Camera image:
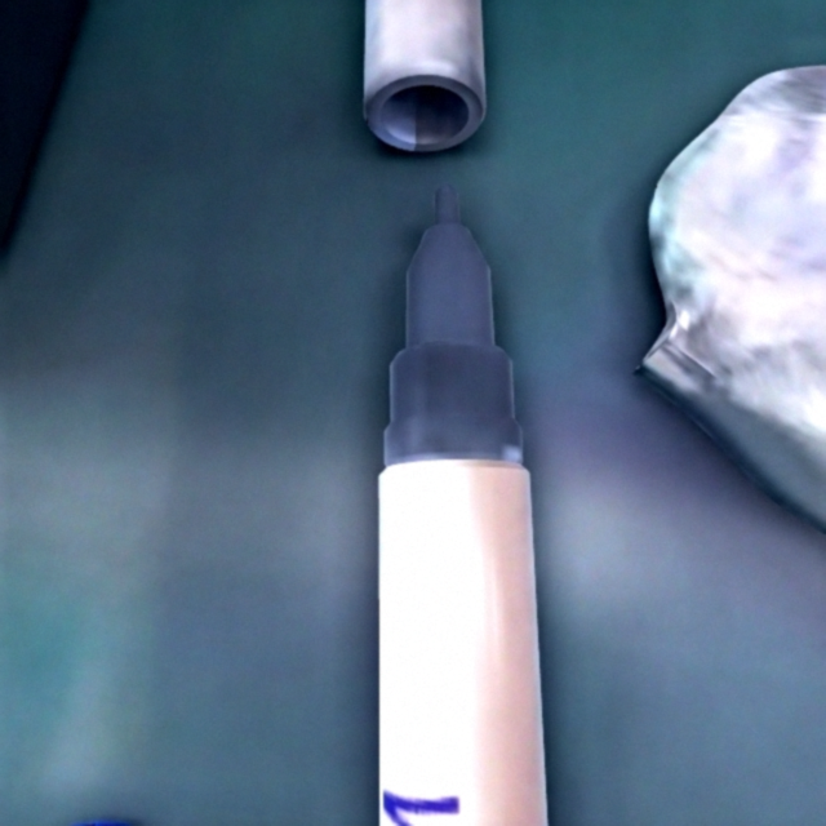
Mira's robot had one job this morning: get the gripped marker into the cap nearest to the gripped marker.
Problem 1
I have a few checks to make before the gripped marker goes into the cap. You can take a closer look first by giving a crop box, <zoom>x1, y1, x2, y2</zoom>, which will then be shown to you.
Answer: <zoom>200, 0, 700, 500</zoom>
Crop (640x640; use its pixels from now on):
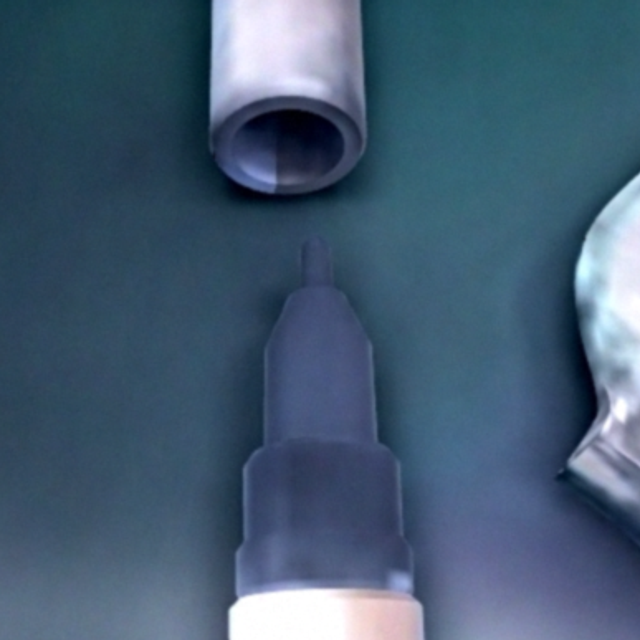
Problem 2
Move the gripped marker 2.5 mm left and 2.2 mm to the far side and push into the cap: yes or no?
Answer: Yes. It's already straight, so go ahead.
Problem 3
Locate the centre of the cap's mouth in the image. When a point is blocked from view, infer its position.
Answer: (287, 149)
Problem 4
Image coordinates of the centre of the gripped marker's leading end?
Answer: (314, 235)
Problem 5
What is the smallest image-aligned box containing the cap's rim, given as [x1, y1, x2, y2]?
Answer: [230, 109, 344, 184]
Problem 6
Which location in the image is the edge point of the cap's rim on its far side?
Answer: (289, 184)
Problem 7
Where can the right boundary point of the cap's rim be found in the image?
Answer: (345, 147)
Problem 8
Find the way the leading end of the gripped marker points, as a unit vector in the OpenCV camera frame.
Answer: [-0.01, -0.98, 0.20]
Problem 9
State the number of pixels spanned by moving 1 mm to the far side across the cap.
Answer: 6.7
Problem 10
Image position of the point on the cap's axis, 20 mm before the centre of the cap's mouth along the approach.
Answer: (290, 339)
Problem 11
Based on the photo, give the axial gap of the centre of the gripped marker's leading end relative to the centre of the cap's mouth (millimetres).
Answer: 10.6
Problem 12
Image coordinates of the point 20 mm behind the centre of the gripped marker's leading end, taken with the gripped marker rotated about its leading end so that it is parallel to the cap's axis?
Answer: (318, 441)
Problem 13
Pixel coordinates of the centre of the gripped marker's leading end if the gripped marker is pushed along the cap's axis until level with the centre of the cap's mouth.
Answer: (312, 133)
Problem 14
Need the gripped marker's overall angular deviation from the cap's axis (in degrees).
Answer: 1
